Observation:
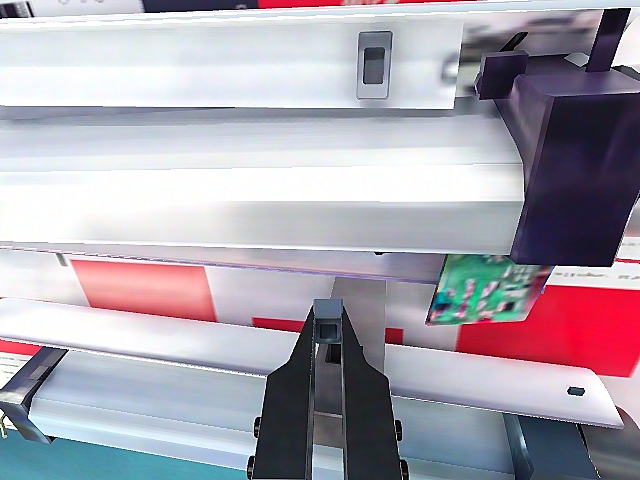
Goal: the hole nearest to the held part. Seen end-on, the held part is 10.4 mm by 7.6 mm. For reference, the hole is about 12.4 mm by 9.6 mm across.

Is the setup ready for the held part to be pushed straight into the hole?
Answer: Not yet. Tilt the held part's rear end 19° further from the camera, pivoting on its leading end. Turn it 9° clockwise, as seen from its rear end. Shift the held part 6 mm to the right and 1 mm further from the camera. Then guide it straight in.
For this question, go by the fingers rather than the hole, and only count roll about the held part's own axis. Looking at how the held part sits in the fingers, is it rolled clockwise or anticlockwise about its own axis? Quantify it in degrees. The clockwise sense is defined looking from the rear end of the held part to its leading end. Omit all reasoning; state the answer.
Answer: 0°
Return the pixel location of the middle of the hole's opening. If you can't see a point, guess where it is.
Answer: (344, 354)
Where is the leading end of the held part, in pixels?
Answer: (328, 335)
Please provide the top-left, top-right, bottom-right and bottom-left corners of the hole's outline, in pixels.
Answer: (330, 343), (360, 347), (358, 365), (327, 361)
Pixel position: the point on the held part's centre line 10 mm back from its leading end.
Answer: (328, 322)
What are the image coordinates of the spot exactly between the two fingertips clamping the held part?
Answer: (328, 304)
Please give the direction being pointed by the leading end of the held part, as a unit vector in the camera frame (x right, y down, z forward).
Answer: [0.03, 0.68, 0.74]
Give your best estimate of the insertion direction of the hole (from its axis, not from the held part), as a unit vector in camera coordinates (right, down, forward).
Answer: [0.01, 0.87, 0.48]
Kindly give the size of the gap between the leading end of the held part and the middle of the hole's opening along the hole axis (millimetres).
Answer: 11
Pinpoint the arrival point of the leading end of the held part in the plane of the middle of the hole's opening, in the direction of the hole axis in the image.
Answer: (328, 355)
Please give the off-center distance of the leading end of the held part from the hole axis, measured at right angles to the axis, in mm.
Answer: 6
